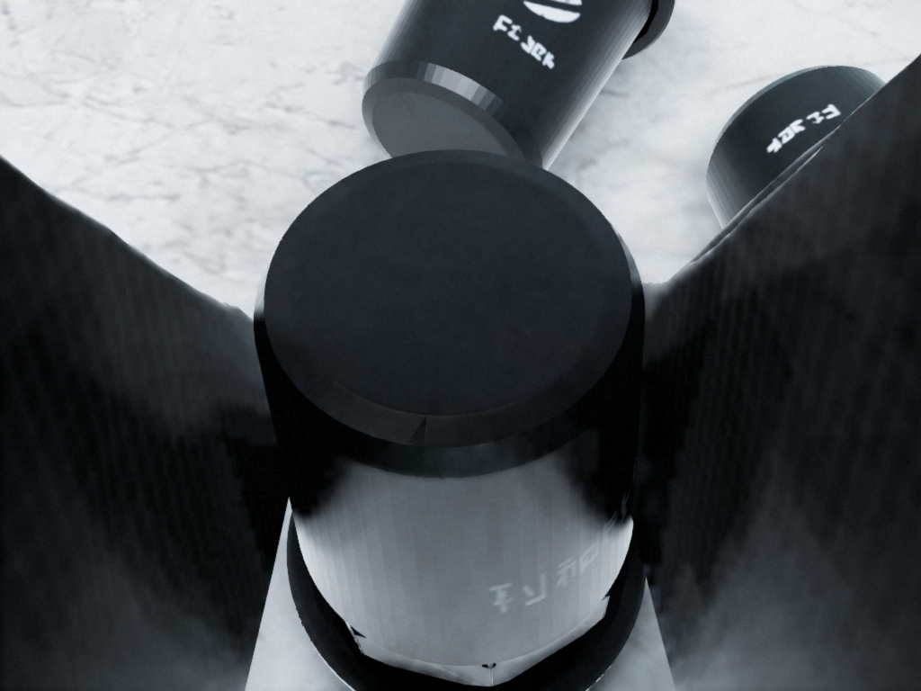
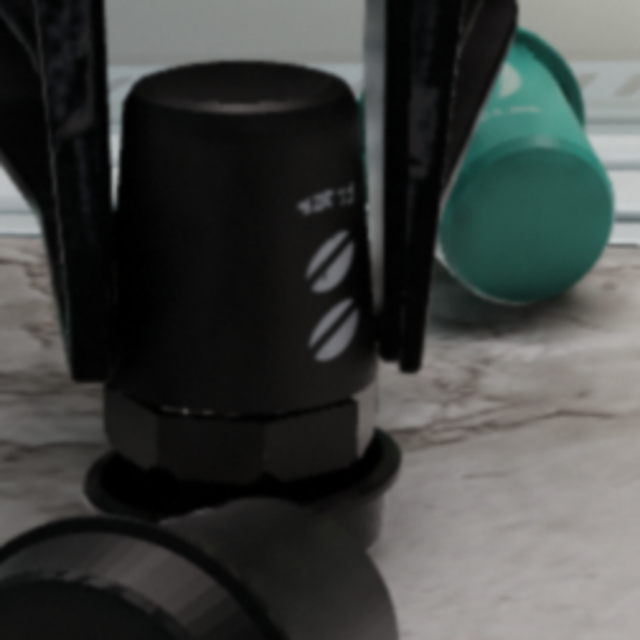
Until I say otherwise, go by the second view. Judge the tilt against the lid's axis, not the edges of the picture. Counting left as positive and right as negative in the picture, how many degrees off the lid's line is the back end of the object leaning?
-5°
